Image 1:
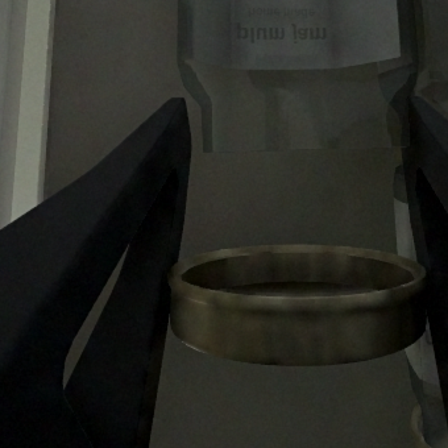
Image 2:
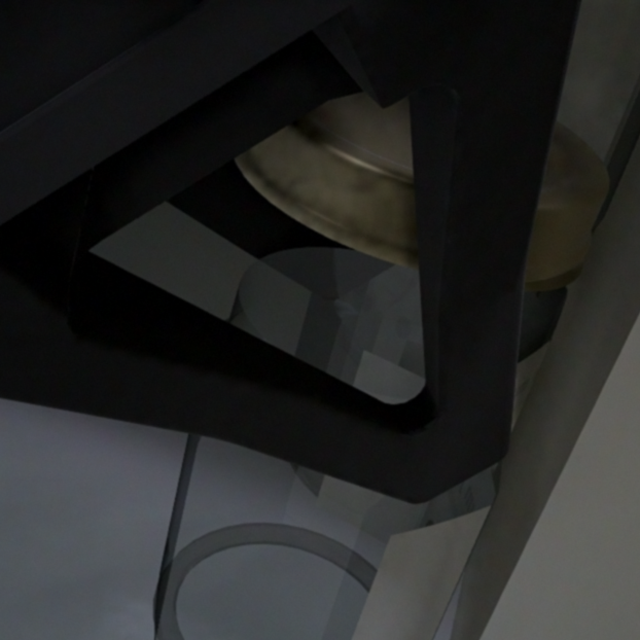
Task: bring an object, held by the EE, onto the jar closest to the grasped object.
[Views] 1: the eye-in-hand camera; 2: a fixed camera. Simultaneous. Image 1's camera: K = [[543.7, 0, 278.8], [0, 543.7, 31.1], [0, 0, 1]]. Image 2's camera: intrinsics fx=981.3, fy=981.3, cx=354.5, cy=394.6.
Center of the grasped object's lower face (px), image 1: (296, 265)
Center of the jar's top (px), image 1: (305, 150)
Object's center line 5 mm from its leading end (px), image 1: (297, 293)
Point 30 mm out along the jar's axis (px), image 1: (311, 311)
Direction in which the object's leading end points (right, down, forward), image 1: [0.00, -0.98, 0.21]
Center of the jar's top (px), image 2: (379, 316)
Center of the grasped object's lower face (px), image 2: (412, 186)
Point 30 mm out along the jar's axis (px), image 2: (442, 117)
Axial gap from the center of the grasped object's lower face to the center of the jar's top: 21 mm
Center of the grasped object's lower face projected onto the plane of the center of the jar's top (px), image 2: (368, 323)
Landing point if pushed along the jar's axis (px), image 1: (293, 150)

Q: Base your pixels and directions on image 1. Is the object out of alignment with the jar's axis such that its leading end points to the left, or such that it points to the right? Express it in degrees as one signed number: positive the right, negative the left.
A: +1

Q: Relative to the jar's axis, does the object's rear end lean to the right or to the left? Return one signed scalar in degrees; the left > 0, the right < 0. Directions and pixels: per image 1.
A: +1

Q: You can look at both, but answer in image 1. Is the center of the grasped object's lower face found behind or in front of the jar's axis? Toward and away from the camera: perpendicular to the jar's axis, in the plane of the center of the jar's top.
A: In front

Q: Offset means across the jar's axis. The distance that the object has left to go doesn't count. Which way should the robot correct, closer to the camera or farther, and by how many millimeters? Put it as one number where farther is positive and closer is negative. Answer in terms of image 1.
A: +2 mm

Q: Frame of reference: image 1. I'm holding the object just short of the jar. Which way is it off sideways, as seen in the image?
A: Left.

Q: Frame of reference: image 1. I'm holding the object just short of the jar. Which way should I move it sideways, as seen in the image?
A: Right.

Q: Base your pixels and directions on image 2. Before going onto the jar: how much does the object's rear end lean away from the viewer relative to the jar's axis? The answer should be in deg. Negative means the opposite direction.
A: -1

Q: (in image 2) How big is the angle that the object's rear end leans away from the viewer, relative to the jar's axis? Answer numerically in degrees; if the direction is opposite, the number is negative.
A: -1
